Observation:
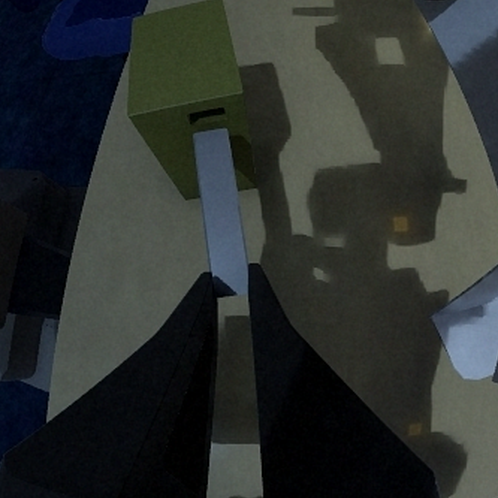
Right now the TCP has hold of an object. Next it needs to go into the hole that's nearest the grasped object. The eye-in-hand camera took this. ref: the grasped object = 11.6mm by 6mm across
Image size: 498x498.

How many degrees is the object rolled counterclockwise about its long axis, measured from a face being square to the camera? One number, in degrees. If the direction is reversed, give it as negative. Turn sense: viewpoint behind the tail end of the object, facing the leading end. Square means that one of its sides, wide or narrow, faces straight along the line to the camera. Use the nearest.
+3
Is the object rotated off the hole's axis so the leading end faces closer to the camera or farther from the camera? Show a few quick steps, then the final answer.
If it were straight, the object would be seen about 58° from end-on
It's seen about 62° from end-on
Its tail end leans 62 - 58 = 4° farther from the camera, so its leading end points closer to the camera
So: closer
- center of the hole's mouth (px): (207,116)
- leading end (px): (210,134)
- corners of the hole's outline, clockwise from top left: (186,114), (224,106), (227,119), (190,126)
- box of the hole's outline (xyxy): [186, 106, 227, 126]
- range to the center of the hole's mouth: 11.7 cm
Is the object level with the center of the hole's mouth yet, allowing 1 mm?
no
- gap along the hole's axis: 5.6 mm
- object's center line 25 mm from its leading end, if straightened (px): (219,203)
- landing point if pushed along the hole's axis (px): (209,121)
